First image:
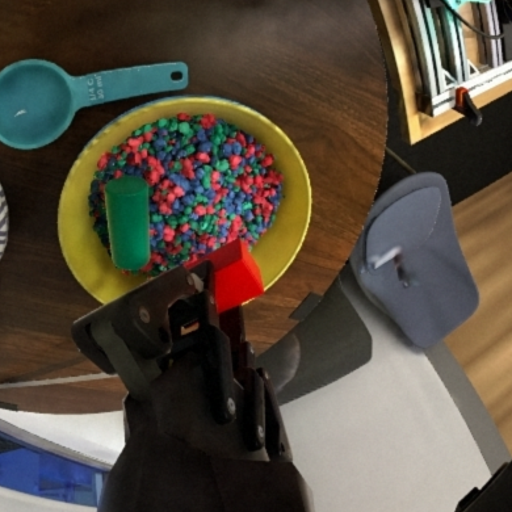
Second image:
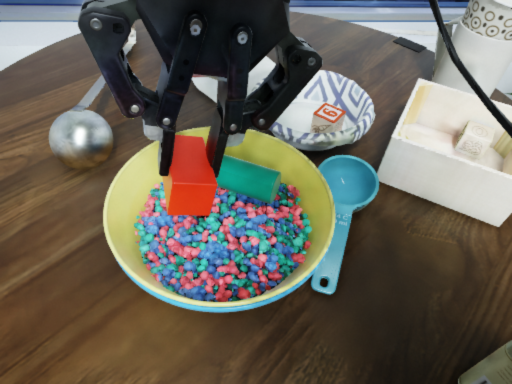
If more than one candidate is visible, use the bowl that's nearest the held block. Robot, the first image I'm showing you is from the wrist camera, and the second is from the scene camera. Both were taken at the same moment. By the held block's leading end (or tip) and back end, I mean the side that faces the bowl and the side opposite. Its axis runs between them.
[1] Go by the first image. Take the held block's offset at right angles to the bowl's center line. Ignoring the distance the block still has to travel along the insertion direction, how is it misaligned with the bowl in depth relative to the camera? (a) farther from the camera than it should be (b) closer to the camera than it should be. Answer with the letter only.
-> a

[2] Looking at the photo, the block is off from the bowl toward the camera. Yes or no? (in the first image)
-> No

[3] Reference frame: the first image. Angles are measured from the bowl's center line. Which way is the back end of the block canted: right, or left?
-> It's canted left.

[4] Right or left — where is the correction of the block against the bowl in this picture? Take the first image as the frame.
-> Left

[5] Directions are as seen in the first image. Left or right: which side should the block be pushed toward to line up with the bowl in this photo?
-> left

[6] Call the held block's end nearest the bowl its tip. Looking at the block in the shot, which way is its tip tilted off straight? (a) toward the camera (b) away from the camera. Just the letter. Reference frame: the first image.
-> b

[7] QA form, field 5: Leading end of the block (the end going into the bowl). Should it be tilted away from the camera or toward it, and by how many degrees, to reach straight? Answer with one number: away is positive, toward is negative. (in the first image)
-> -11.2°
